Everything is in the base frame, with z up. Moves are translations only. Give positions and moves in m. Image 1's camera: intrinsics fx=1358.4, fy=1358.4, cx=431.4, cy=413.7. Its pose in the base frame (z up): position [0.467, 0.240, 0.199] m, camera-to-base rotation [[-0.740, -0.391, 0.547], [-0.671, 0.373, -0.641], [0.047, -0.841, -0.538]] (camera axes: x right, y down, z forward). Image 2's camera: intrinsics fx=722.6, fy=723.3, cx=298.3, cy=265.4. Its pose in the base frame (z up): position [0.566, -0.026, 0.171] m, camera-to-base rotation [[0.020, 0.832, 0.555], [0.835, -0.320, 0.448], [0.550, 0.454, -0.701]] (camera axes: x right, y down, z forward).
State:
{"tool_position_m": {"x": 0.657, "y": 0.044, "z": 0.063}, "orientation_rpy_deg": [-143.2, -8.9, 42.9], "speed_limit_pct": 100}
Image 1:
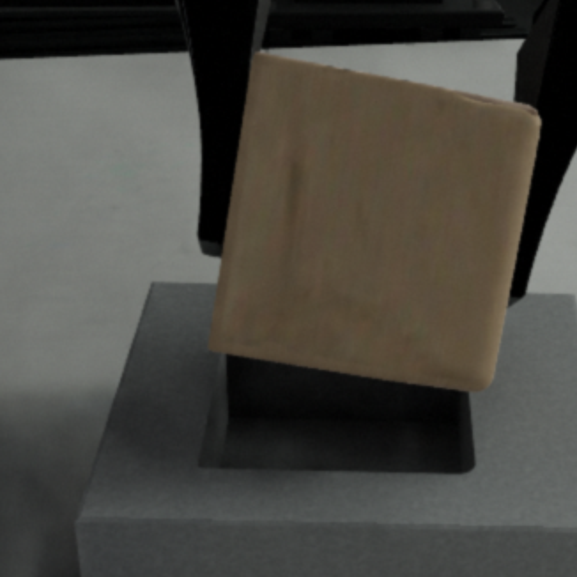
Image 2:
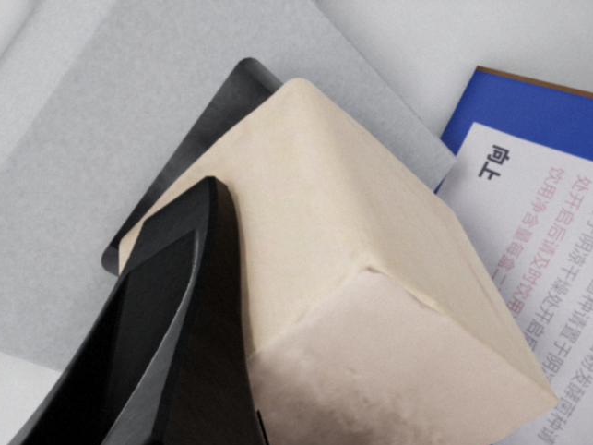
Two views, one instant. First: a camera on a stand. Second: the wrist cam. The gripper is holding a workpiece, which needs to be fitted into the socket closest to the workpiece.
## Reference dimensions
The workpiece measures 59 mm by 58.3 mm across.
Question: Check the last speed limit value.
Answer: 100%

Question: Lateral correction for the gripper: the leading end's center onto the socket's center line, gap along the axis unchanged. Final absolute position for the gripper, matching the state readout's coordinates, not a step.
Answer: {"x": 0.661, "y": 0.042, "z": 0.063}
